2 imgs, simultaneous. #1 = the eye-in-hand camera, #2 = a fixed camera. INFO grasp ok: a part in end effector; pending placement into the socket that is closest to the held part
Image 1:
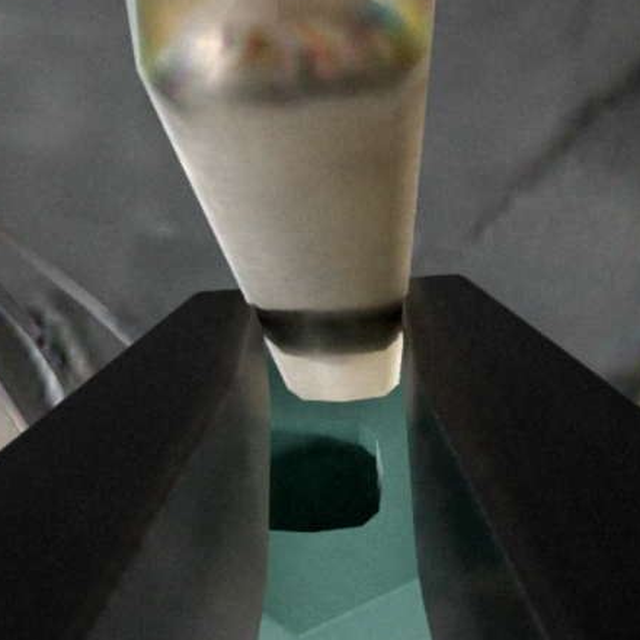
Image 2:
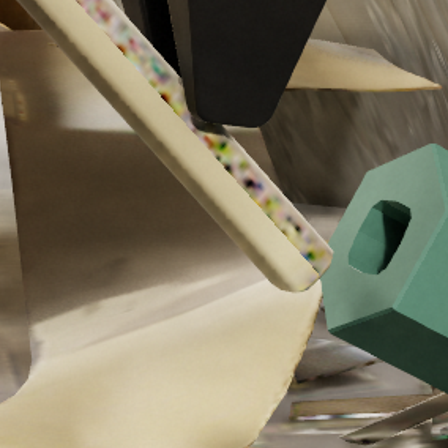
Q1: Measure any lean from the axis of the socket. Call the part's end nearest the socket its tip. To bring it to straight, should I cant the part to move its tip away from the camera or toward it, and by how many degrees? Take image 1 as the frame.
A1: Tip toward the camera, 19°

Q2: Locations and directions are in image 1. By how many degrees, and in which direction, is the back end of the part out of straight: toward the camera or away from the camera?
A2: 19°, toward the camera

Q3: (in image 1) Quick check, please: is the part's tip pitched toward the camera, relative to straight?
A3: No

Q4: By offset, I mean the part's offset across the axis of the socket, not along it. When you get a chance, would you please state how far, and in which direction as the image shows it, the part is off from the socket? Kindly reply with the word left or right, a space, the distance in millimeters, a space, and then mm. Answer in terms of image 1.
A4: right 4.0 mm

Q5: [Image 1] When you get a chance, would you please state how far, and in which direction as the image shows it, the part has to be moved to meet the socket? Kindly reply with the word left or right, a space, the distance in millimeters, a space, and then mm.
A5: left 4.0 mm

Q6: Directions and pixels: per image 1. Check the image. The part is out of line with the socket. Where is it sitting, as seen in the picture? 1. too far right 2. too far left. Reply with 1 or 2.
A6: 1

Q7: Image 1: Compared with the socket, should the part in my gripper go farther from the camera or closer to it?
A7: It should go closer to the camera.

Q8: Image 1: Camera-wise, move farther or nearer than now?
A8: Nearer
